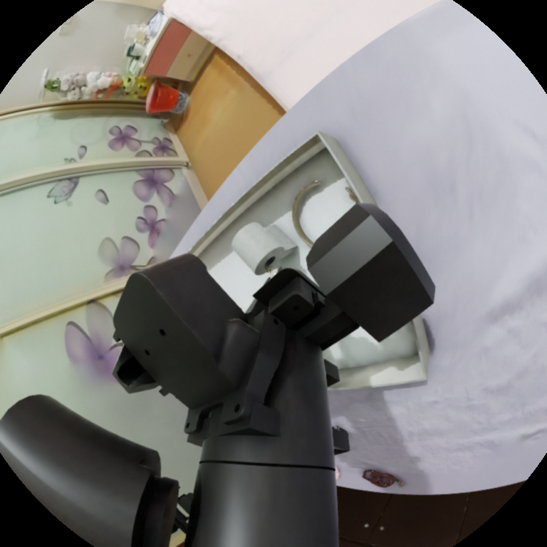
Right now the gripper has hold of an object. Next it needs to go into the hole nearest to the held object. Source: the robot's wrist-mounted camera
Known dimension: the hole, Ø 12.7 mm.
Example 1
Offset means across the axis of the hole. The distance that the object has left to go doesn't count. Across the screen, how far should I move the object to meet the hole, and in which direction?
6.0 mm to the right
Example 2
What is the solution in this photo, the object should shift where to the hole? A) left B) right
B
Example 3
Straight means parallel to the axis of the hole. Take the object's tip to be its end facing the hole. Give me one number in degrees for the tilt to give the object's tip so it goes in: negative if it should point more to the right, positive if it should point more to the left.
-7°
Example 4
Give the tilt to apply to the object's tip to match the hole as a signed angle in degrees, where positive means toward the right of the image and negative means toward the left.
+7°
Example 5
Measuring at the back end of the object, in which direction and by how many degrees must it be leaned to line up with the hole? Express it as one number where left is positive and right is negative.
+7°
